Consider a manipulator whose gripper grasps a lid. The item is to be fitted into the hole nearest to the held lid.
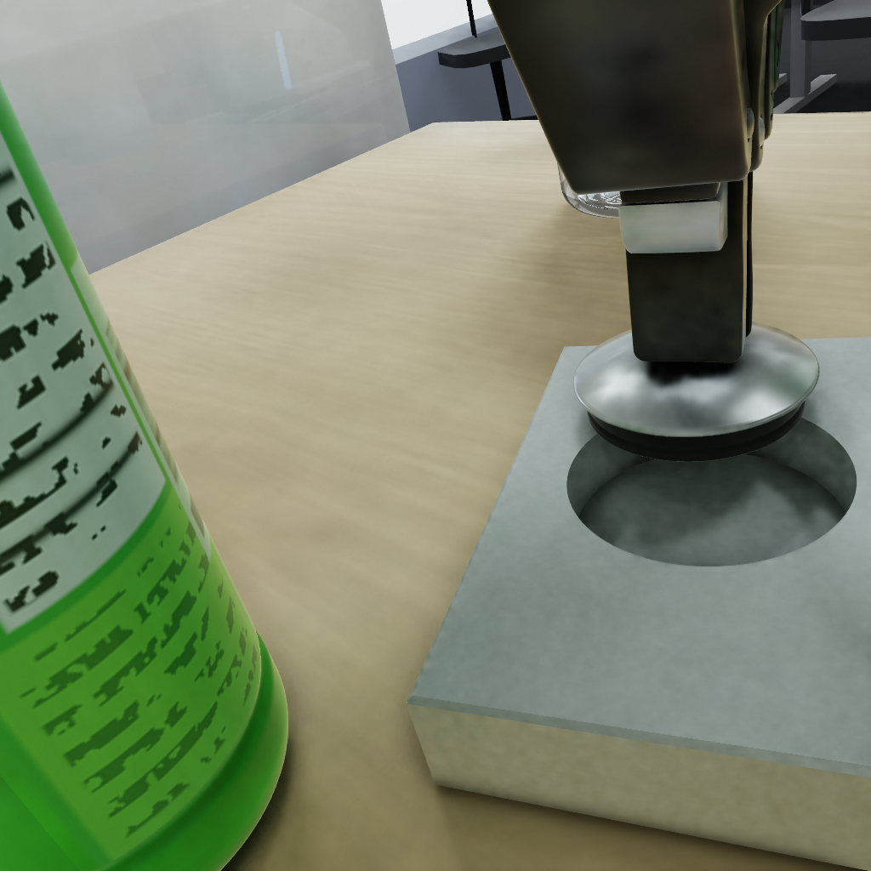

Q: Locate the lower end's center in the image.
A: (691,402)
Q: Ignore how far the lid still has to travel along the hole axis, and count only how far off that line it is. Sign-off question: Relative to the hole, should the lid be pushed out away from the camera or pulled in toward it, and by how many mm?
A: In toward the camera, 24 mm
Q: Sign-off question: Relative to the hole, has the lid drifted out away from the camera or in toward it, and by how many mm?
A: Out away from the camera, 24 mm
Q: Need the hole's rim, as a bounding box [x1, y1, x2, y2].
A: [566, 400, 856, 565]
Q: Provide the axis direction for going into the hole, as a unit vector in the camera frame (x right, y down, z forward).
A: [0.21, 0.83, 0.52]
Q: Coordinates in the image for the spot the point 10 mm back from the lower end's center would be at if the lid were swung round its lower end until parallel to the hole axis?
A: (689,363)
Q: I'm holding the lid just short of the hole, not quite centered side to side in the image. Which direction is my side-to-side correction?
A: Rightward.
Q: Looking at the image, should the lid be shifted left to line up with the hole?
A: No
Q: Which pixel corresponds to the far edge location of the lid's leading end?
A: (689,354)
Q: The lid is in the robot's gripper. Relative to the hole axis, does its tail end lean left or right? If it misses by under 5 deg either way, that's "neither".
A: neither
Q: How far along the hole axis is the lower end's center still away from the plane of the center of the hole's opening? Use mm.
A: 1 mm
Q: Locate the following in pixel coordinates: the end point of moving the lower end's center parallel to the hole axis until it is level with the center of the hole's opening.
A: (692,408)
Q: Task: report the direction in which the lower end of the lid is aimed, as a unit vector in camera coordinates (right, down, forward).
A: [0.20, 0.83, 0.52]
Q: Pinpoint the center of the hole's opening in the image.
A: (703,472)
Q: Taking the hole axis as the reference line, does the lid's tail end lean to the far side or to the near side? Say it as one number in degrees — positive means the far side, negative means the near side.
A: 1
